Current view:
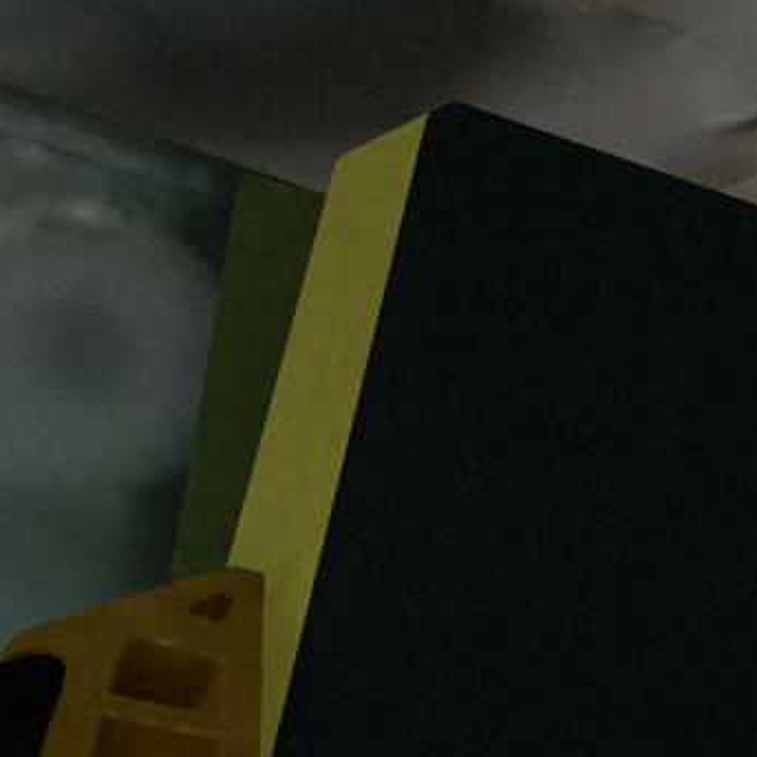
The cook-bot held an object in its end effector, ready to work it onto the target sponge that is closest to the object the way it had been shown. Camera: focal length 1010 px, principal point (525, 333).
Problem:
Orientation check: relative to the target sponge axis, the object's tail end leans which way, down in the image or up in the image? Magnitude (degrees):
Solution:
1 deg up
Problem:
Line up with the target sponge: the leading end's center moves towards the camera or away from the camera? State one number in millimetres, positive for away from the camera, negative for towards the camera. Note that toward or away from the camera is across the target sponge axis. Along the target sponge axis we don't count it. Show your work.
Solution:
Leading end at (504, 501), target sponge at (392, 460)
Gap along the axis ≈ 42.9 mm
Pushed straight on, it lands at (373, 512)
Its miss has a component of 24.7 px towards the camera
Scale that way ≈ 4.56 px/mm
Offset = 24.7 / 4.56 = 5.4 mm
Answer: 5.4
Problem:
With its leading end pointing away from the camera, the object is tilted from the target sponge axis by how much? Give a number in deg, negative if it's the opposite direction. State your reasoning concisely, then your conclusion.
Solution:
Leading end at (504, 501)
20 mm back along its center line: (565, 493)
If it were straight, that would be at (586, 494)
The difference has a component of 18.7 px towards the camera
At about 5.41 px/mm, that's 18.7 / 5.41 = 3.5 mm
Its tail end leans asin(3.5 / 20) = 10° that way, so its leading end points away from the camera
Answer: 10
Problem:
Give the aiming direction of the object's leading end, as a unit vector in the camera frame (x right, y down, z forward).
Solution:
[-0.45, 0.20, 0.87]
